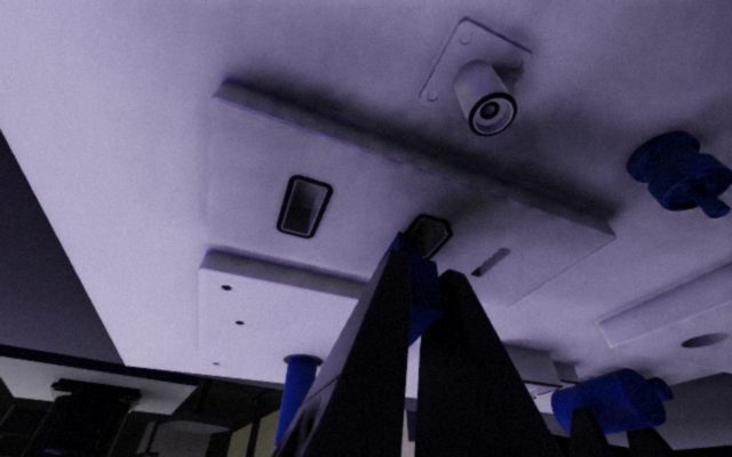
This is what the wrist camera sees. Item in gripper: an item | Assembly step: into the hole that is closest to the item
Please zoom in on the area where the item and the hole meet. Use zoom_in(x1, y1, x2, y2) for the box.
zoom_in(330, 190, 490, 350)
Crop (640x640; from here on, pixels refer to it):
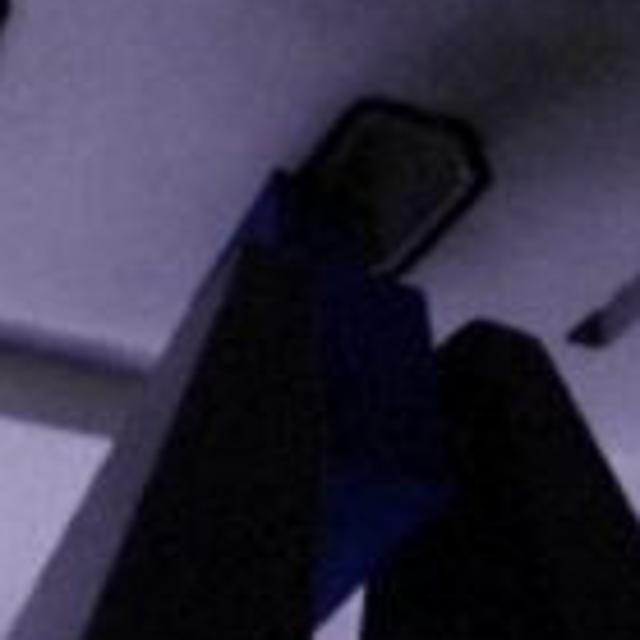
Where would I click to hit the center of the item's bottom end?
(275,255)
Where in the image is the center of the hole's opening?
(368,210)
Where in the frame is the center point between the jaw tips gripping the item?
(327,313)
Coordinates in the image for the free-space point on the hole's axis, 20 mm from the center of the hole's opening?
(404,445)
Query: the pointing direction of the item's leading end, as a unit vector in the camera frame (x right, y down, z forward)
[0.06, -0.66, 0.75]
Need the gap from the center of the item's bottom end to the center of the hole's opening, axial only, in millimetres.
1 mm
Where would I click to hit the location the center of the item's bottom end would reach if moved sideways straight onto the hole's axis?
(370,223)
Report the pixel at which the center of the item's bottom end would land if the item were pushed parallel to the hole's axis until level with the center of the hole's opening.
(274,242)
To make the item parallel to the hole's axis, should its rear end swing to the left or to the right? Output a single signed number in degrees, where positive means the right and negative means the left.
2
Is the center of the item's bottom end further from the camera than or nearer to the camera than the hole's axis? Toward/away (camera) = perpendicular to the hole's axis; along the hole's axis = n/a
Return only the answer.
Further
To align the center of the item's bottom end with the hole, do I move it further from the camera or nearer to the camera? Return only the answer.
Nearer
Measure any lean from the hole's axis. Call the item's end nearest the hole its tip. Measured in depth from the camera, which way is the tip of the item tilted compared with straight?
Away from the camera
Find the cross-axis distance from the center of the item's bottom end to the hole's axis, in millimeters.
8 mm
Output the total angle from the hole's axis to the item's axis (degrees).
8°
